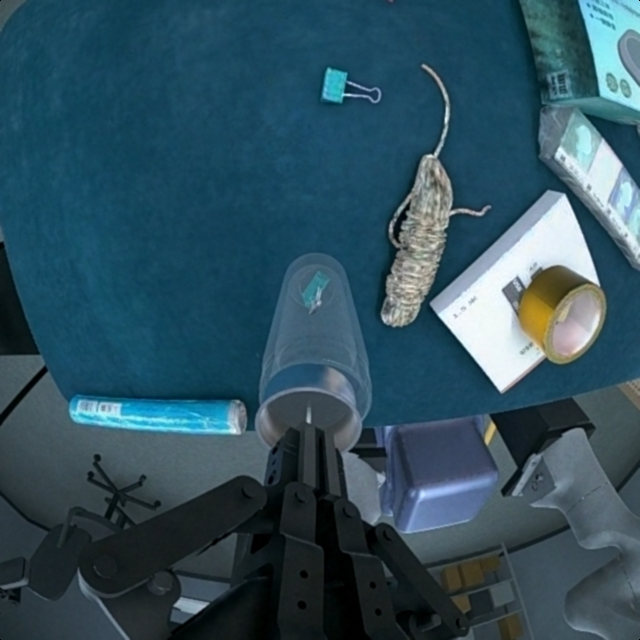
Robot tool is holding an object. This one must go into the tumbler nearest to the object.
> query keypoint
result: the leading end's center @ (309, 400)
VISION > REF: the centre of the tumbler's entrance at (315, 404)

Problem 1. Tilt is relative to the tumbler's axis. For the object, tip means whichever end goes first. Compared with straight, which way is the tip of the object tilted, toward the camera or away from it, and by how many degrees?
Away from the camera, 3°
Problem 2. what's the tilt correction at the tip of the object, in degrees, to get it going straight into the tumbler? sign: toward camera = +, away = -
+3°
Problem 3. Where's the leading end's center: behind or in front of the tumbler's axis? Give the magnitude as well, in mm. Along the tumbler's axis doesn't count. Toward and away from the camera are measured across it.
5.3 mm in front
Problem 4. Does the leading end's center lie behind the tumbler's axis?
no
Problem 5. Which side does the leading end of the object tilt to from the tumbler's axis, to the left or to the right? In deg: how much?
1° right
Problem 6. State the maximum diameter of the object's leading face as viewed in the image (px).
90
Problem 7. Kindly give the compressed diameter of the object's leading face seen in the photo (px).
69
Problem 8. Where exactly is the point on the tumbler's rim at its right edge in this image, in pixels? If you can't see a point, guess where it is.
(365, 404)
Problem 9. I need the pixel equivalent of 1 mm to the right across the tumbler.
1.9
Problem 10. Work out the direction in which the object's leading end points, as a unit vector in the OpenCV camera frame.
[0.00, -0.42, 0.91]
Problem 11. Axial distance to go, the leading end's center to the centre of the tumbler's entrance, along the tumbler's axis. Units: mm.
2.8 mm
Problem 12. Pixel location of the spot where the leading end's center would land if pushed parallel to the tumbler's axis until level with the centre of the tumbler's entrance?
(309, 397)
